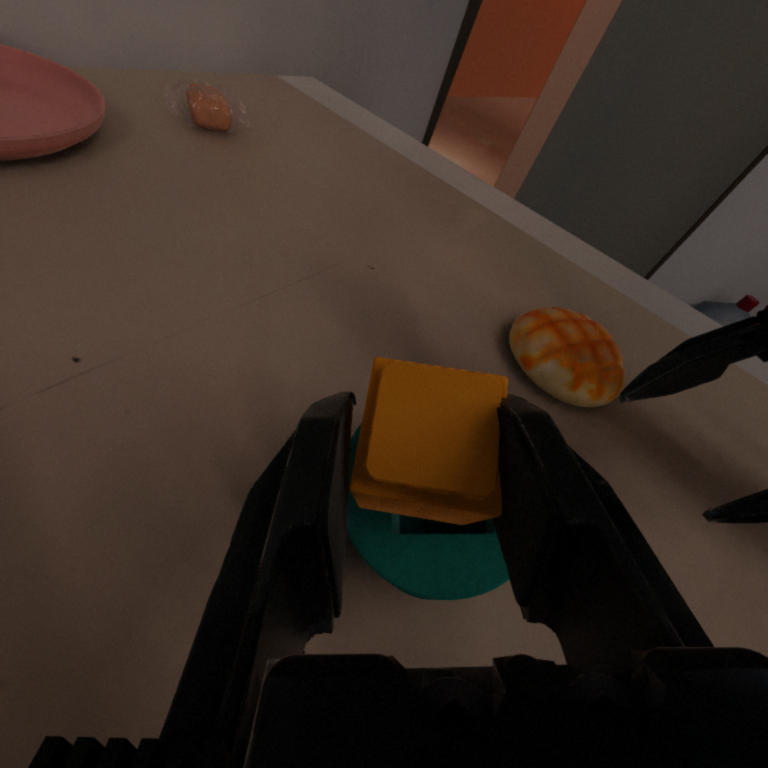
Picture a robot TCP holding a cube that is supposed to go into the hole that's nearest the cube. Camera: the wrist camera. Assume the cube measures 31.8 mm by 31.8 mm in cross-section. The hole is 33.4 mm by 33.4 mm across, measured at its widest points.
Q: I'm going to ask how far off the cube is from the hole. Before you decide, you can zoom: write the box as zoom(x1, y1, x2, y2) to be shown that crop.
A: zoom(310, 330, 600, 620)
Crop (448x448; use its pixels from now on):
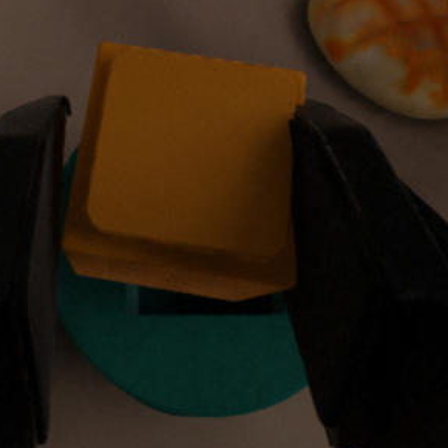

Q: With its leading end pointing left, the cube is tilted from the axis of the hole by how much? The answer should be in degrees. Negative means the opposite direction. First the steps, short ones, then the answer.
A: Leading end at [166, 205]
30 mm back along its center line: [183, 168]
If it were straight, that would be at [154, 166]
The difference has a component of 28.8 px right
At about 6.44 px/mm, that's 28.8 / 6.44 = 4.5 mm
Its tail end leans asin(4.5 / 30) = 9° that way, so its leading end points left
Answer: 9

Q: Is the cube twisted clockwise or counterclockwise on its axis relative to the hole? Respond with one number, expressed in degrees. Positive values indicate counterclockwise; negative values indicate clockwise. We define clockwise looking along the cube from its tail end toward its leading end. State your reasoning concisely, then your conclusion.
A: Across its leading end, its midline runs from [88, 193] to [245, 218]
Matched to the hole, that would run from [87, 205] to [245, 206]
So it's rolled about 9° clockwise
Answer: -9

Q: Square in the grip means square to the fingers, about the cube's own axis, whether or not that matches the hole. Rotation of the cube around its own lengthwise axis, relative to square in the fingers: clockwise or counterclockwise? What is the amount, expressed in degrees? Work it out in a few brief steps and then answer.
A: Across its leading end, its midline runs from [88, 193] to [245, 218]
Square in the fingers, that would run from [87, 205] to [245, 205]
So it's rolled about 9° clockwise
Answer: Clockwise, 9 degrees

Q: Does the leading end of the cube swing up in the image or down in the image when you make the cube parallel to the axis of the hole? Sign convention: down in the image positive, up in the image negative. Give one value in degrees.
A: 1

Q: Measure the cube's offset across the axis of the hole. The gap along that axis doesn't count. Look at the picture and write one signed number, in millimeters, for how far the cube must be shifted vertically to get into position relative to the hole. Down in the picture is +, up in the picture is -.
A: +3.2 mm
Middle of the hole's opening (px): [200, 234]
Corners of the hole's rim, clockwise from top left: [125, 163], [269, 158], [285, 314], [126, 315]
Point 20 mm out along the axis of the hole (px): [199, 217]
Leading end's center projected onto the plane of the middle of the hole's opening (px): [170, 220]
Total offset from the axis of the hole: 7.2 mm
